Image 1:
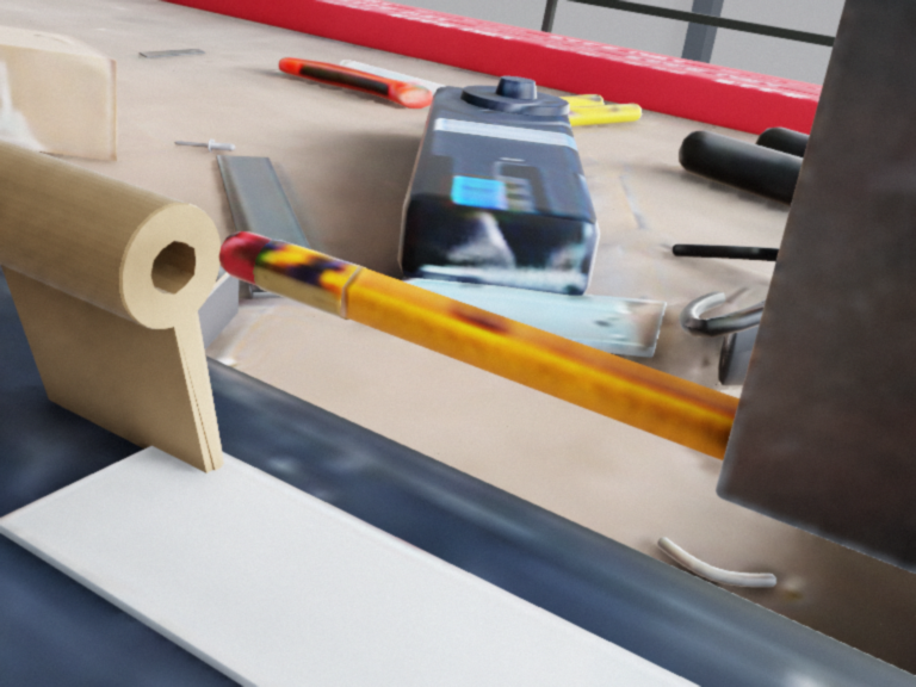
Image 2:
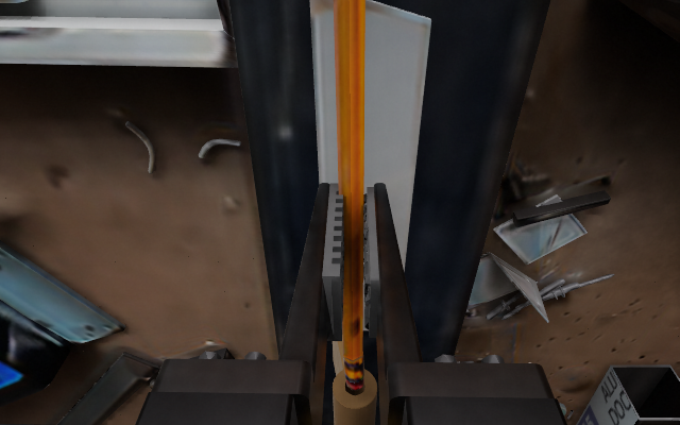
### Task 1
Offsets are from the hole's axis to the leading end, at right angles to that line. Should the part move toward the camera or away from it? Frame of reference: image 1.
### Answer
away

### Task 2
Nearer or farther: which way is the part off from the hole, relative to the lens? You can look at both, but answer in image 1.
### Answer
Nearer

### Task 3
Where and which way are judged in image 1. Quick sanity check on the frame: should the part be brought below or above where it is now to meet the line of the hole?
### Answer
Below

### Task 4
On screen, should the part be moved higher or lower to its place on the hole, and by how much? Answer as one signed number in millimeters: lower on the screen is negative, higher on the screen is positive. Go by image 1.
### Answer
-5.6 mm

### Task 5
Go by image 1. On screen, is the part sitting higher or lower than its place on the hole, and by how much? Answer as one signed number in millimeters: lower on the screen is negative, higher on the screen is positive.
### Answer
+5.6 mm
